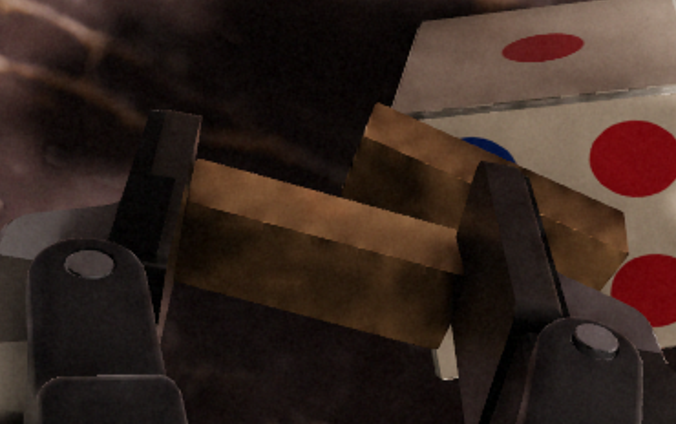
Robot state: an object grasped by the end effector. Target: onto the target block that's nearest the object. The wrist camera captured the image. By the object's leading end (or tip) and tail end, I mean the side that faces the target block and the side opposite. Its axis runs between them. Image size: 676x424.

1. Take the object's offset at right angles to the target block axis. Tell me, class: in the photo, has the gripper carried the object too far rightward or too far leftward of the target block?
It has carried it too far leftward.
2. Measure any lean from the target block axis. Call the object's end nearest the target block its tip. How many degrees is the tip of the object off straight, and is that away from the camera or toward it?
4°, away from the camera
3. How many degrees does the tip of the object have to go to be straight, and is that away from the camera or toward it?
4°, toward the camera
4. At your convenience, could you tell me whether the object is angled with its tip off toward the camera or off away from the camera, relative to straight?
Away
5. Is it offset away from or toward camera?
Toward
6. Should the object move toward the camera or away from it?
away
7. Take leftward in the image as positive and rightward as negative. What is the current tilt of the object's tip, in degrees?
10°
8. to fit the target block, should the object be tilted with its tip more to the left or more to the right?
right
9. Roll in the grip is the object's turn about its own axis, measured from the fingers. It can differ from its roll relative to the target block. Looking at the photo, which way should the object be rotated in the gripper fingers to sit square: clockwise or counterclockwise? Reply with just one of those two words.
counterclockwise
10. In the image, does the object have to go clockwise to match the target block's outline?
Yes.
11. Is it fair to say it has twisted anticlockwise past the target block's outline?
Yes
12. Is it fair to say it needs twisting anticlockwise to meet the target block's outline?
No
